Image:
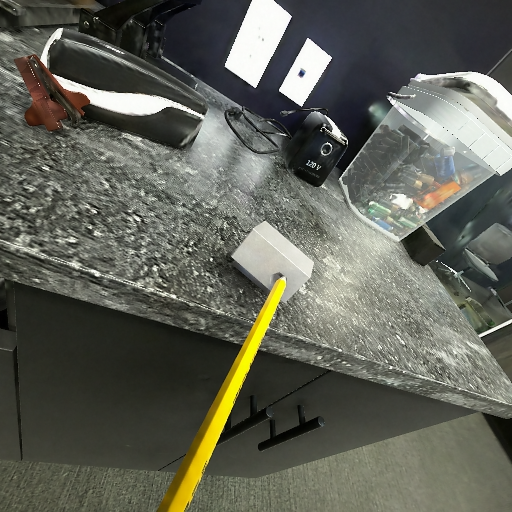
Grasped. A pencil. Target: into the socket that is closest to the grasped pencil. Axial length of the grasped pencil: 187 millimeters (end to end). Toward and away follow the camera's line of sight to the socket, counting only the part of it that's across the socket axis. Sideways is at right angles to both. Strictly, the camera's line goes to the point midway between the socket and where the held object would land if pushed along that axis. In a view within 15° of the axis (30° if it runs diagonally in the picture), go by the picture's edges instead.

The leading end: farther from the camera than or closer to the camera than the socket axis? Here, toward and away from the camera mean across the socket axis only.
Closer
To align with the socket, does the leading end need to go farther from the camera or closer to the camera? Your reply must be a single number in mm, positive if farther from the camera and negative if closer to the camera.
6
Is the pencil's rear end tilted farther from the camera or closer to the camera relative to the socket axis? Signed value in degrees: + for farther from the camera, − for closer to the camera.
9.1
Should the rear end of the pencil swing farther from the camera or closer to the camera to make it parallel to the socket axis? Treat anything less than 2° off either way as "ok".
Closer
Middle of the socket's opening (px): (278, 280)
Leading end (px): (284, 276)
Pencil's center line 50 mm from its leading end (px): (263, 319)
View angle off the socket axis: 24.4°
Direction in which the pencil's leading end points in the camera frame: [0.32, -0.41, 0.85]
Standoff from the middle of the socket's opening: 2 mm
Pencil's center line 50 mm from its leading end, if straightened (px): (268, 308)
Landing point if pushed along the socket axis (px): (285, 275)
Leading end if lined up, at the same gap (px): (277, 281)
